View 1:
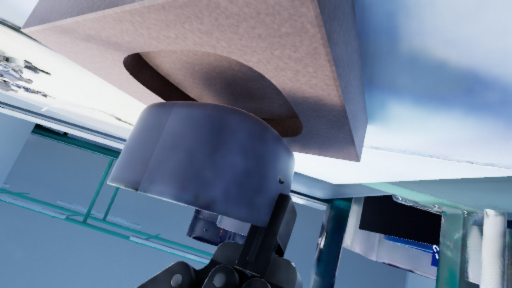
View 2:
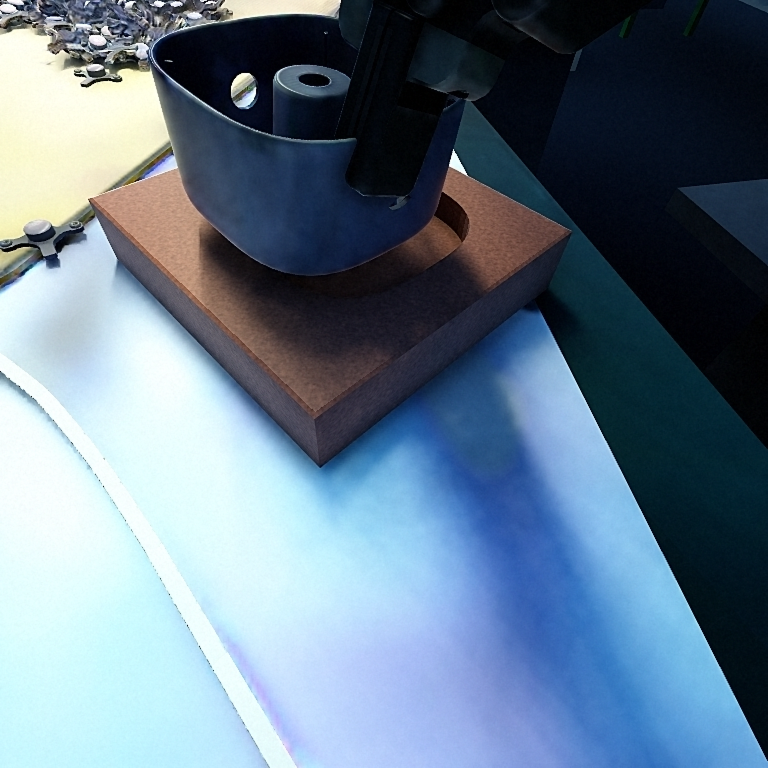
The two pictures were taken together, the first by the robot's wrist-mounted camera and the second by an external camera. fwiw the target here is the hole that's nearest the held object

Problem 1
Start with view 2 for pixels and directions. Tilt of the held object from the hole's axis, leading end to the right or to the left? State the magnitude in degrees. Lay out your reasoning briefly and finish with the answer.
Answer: Leading end at (314, 201)
30 mm back along its center line: (314, 115)
If it were straight, that would be at (308, 114)
The difference has a component of 6.1 px to the right
At about 3.21 px/mm, that's 6.1 / 3.21 = 1.9 mm
Its rear end leans asin(1.9 / 30) = 4° that way, so its leading end points to the left
Answer: Left, 4 degrees
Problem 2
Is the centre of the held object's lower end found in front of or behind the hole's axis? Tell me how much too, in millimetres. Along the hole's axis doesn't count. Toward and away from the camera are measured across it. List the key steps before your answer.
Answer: View 2: leading end at (314, 201), hole at (349, 215)
View 1: leading end at (224, 133), hole at (218, 103)
Let g be the gap along the axis, d the offset away from view 2's camera, and s the offset to the right in view 2
s ≈ -13.1 mm
In view 2 it looks 4.3 mm out along the axis: 0.84 g + 0.54 d + 0.02 s = 4.3
In view 1 it looks 9.1 mm across the axis (right is positive): -1.0 d - 0.05 s = 9.1
Solving: g = 10.9 mm, d = -8.4 mm
Answer: In front, 8.4 mm
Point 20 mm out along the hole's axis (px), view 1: (205, 138)
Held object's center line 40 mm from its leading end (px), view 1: (202, 202)
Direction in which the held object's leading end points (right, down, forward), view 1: [0.26, -0.92, 0.30]
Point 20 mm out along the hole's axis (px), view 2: (349, 165)
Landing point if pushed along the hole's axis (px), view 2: (316, 227)
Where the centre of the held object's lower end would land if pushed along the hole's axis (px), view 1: (230, 116)
